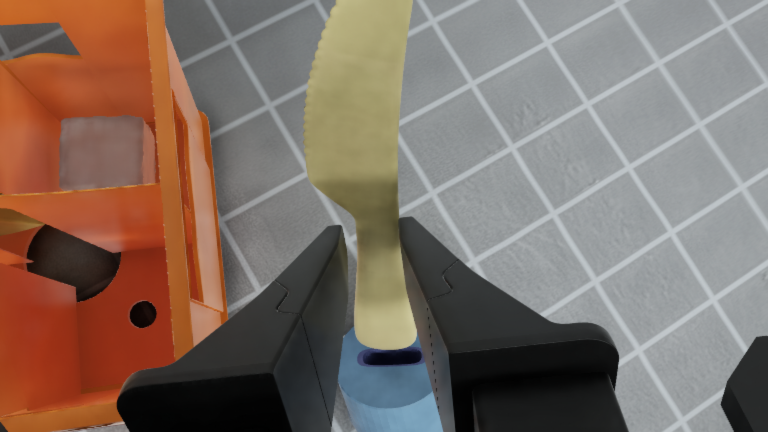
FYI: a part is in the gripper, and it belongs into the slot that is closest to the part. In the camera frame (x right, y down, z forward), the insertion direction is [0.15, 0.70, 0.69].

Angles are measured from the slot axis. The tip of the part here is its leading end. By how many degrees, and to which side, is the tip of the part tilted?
3° to the left
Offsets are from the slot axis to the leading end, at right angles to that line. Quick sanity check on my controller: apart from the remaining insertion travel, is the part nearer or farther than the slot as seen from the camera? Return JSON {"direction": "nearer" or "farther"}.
{"direction": "nearer"}
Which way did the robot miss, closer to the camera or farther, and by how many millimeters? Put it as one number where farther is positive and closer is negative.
-4.6 mm
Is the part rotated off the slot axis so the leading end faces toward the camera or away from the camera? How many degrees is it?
Away, 15 deg
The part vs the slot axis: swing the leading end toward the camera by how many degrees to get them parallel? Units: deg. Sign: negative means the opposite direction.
15
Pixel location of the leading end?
[387, 346]
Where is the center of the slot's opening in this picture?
[392, 356]
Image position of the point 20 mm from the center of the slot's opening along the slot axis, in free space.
[384, 326]
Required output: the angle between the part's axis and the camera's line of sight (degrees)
21 deg
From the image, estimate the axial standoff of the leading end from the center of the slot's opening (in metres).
0.0138 m
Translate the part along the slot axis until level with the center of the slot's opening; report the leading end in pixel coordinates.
[392, 366]
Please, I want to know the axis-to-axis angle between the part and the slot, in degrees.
15 deg
